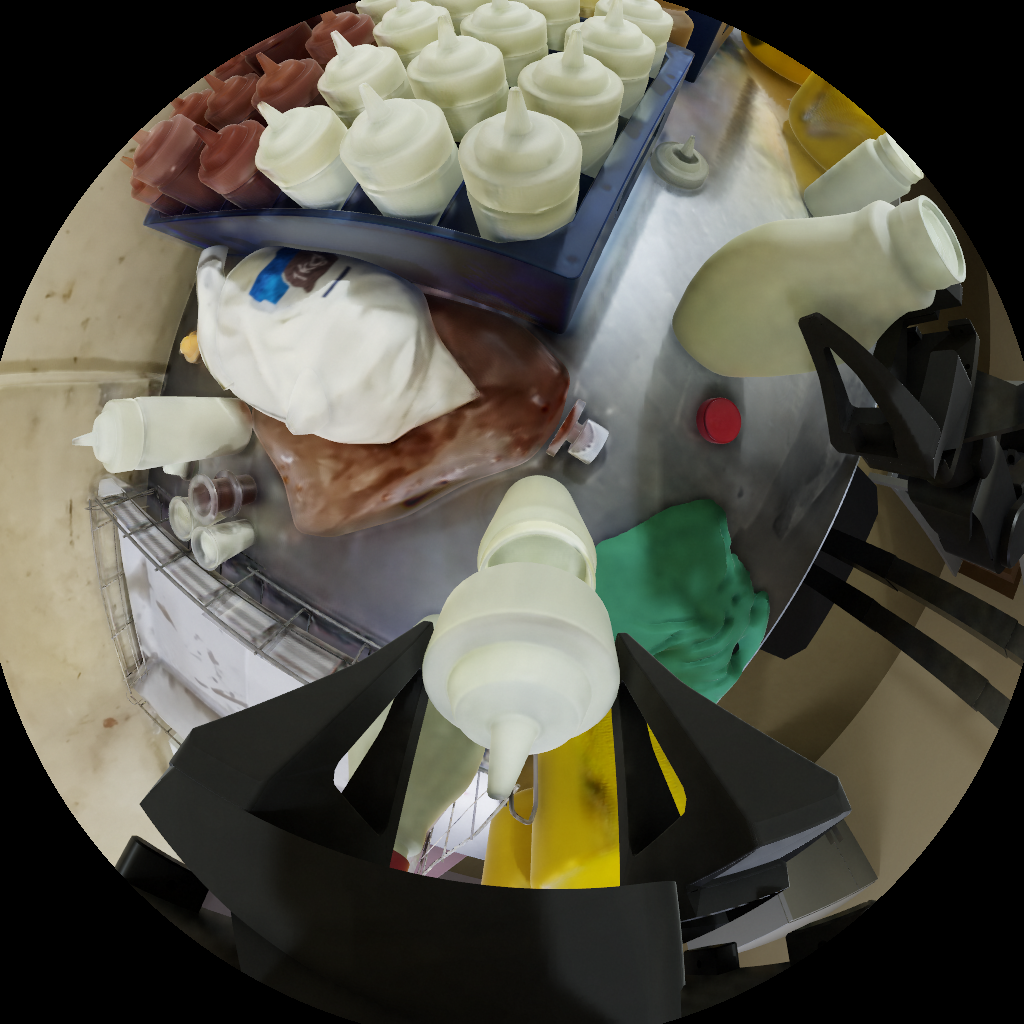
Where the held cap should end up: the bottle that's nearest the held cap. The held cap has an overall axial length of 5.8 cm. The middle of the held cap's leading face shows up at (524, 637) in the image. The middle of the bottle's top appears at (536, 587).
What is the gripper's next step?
Tilt the held cap's tail end 7° towards the camera, pivoting on its leading end. Shift the held cap 3.4 mm right. Then push it straight on.

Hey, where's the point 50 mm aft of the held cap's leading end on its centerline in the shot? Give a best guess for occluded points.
(510, 777)

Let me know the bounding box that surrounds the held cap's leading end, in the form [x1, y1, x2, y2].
[440, 561, 610, 695]

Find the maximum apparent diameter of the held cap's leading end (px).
171 px

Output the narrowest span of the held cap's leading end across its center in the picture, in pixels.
133 px

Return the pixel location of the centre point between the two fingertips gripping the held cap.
(523, 644)

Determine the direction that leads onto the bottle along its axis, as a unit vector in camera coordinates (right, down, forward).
[0.07, -0.21, 0.97]

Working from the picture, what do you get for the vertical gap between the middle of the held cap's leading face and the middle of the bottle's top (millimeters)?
39.8 mm

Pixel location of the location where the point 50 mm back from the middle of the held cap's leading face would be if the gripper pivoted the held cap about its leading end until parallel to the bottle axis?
(513, 762)

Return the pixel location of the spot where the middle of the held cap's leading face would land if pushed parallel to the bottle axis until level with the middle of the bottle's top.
(528, 586)
